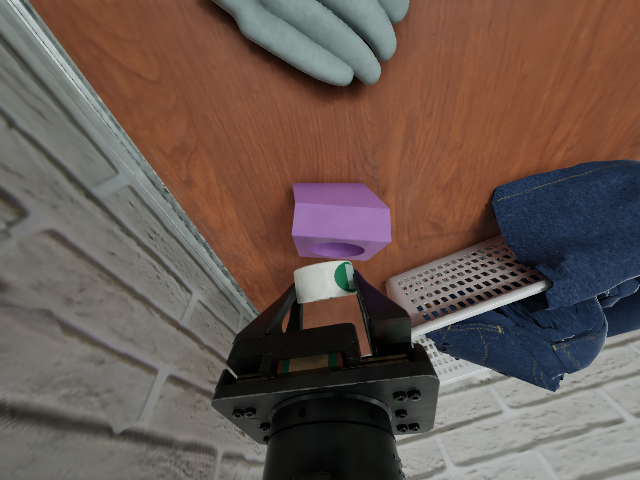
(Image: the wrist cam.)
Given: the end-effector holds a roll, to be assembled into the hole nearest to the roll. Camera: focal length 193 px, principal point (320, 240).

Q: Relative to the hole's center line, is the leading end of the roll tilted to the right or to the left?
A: Left
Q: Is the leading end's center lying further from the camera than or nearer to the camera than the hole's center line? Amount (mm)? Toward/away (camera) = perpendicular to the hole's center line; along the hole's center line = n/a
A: Can't tell exactly from this view: somewhere between 10 mm nearer and 6 mm further. A closer look or another angle would help.
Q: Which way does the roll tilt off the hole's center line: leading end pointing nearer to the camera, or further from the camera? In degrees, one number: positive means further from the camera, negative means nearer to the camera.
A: -1
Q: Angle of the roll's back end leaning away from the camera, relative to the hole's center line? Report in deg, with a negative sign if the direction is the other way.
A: 1
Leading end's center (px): (322, 267)
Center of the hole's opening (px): (336, 250)
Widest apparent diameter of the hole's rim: 57 px
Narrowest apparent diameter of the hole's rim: 14 px
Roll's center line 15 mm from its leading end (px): (325, 283)
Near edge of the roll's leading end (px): (321, 262)
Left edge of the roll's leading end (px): (293, 272)
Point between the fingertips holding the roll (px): (326, 282)
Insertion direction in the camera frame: [0.06, -0.95, 0.30]
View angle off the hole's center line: 75°
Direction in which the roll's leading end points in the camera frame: [-0.16, -0.94, 0.29]
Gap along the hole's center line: 18 mm
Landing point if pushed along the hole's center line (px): (323, 248)
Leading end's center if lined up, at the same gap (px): (335, 269)
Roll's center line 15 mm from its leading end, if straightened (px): (321, 283)
